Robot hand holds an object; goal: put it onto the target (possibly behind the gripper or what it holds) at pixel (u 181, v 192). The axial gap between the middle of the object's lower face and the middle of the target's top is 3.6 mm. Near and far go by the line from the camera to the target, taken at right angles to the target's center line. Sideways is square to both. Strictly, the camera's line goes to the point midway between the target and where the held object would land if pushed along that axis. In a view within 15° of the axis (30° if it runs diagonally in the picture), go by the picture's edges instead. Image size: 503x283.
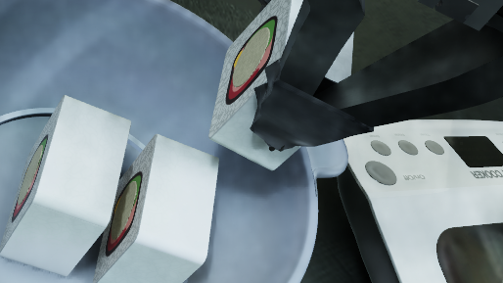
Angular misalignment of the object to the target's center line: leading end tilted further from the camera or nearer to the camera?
nearer

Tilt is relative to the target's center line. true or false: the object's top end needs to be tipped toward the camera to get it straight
true

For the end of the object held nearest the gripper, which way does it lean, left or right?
right

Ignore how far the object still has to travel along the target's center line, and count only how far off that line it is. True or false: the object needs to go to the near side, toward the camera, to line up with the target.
True

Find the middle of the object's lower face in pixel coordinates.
(191, 124)

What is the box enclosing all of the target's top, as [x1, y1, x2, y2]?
[137, 131, 220, 257]

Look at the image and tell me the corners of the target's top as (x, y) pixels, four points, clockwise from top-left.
(156, 131), (220, 155), (208, 257), (137, 234)

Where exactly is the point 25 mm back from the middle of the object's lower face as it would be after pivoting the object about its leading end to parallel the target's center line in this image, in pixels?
(229, 78)

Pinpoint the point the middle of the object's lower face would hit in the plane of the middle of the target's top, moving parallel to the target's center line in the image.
(186, 130)

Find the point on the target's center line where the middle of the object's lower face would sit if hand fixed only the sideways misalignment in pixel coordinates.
(187, 186)
